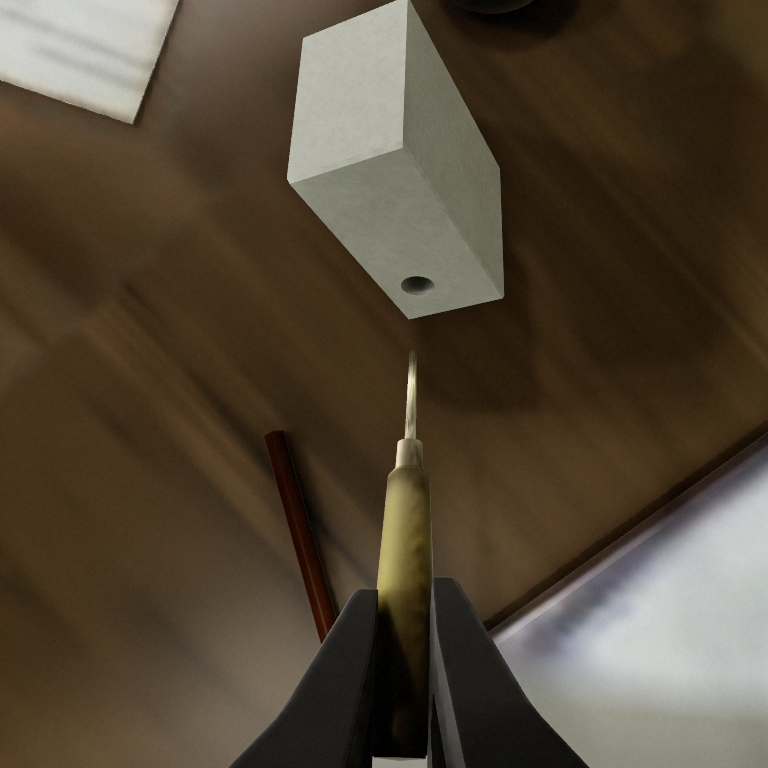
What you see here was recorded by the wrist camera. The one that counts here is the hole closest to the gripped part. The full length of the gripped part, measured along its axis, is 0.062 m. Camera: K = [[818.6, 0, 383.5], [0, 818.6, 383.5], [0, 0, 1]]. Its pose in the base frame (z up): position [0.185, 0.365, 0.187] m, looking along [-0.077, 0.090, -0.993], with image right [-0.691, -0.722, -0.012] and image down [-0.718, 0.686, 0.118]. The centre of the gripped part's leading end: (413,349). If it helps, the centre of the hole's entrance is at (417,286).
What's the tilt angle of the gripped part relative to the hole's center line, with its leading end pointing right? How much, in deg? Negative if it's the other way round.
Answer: 0
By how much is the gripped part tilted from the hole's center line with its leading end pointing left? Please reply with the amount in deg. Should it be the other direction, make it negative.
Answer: 0
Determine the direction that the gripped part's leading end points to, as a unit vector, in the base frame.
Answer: [0.58, -0.61, -0.54]
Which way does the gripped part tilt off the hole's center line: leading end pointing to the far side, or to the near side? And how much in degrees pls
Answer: Near side, 1°
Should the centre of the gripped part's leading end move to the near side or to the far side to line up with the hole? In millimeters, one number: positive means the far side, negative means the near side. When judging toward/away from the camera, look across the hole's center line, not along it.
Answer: -5.5
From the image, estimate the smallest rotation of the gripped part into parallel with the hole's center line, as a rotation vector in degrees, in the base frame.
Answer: [1, 1, 0]
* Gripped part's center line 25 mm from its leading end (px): (408,494)
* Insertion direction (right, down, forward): [0.04, -0.89, 0.45]
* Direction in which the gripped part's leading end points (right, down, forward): [0.04, -0.90, 0.43]
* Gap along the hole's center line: 8.8 mm
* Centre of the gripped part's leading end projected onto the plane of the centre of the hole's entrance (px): (414,304)
